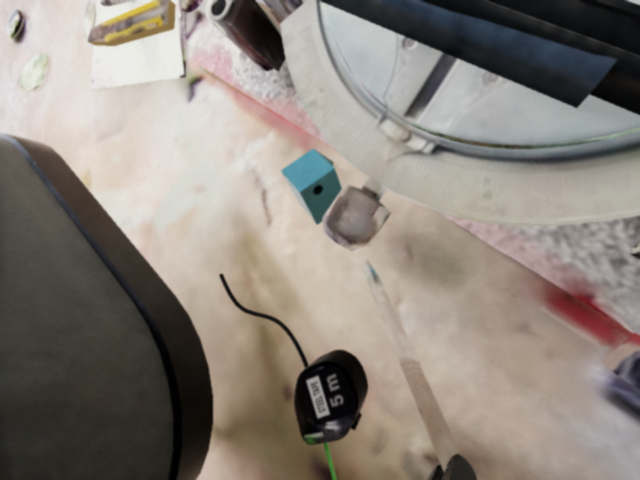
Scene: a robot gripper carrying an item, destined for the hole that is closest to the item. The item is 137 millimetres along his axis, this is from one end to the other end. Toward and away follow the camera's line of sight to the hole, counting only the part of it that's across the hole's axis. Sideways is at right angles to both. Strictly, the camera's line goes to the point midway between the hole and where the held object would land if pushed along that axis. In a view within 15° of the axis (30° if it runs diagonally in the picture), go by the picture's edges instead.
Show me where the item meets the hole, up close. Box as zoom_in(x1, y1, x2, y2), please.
zoom_in(260, 130, 420, 290)
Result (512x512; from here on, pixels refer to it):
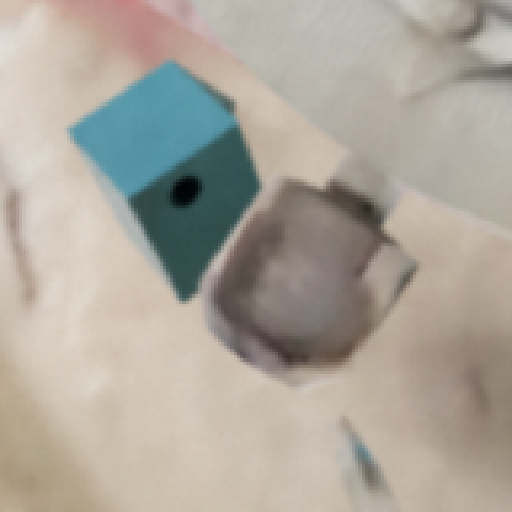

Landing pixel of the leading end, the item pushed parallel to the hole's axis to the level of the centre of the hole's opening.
[161, 222]

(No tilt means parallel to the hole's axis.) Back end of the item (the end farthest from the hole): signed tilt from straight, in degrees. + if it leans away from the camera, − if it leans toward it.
-22°

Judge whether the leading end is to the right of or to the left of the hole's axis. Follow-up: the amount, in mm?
Left, 10.0 mm

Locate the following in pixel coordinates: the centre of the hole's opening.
[185, 192]

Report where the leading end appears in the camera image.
[338, 422]

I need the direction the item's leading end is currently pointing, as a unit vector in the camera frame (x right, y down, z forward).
[-0.14, -0.54, 0.83]

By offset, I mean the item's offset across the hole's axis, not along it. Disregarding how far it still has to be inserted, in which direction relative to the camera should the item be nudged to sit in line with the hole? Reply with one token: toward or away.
toward

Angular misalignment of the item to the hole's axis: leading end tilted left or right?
Right

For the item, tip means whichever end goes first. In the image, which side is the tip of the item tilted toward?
Right

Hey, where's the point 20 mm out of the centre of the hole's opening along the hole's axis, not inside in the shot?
[224, 233]

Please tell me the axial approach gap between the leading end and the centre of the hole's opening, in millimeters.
80.7 mm

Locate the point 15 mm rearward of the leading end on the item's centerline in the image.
[357, 466]
